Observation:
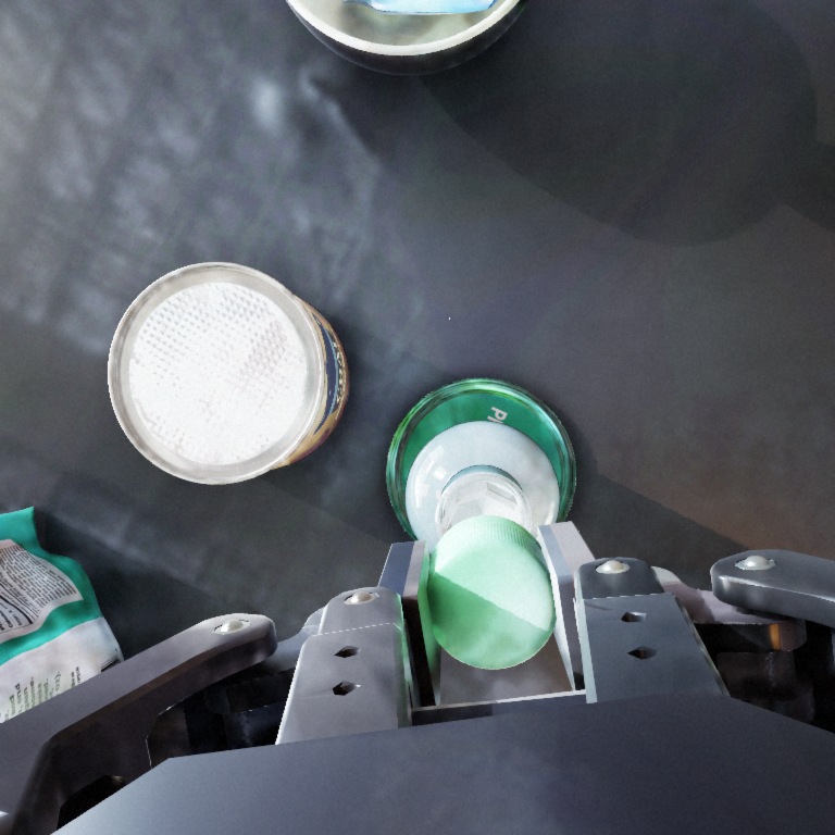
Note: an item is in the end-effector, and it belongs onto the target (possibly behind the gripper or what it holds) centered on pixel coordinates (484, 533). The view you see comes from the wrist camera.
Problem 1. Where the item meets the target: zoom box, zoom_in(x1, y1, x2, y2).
zoom_in(360, 420, 630, 690)
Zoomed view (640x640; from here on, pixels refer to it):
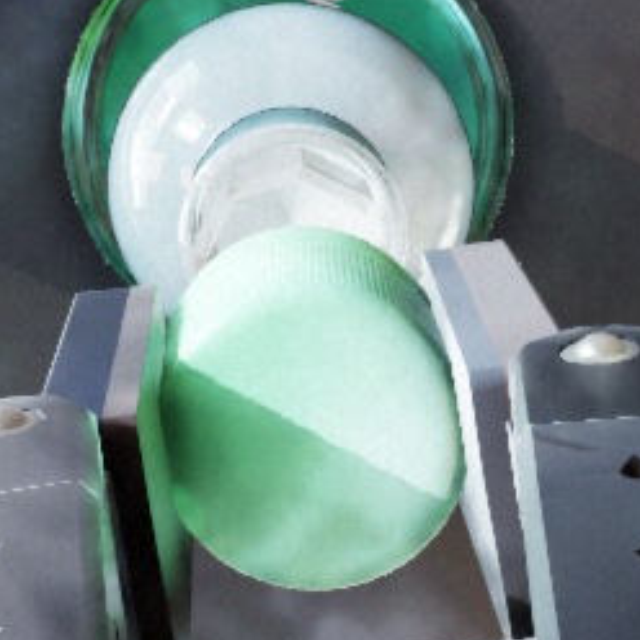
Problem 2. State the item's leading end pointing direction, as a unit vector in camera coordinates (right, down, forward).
[0.07, -0.08, 0.99]
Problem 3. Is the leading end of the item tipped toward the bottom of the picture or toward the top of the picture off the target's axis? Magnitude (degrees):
4 degrees up
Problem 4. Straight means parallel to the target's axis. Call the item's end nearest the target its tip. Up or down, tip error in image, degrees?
Up 4°
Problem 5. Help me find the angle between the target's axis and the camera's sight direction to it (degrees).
10
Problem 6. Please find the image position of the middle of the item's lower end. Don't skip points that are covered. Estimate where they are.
(304, 358)
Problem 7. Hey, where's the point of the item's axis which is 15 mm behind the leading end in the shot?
(309, 411)
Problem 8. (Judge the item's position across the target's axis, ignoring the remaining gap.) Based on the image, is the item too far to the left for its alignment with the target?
No
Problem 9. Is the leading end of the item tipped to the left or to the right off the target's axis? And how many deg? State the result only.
1 degree left
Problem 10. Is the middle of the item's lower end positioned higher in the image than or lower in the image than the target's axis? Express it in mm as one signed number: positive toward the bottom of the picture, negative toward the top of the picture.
6.0
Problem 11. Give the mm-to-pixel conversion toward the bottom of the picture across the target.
10.1
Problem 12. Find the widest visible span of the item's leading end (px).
274
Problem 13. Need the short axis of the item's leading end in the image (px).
264
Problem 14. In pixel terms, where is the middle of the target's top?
(294, 268)
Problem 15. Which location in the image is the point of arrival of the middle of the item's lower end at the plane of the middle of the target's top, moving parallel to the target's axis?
(301, 330)
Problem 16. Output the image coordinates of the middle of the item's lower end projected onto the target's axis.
(296, 292)
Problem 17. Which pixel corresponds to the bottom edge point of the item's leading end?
(303, 491)
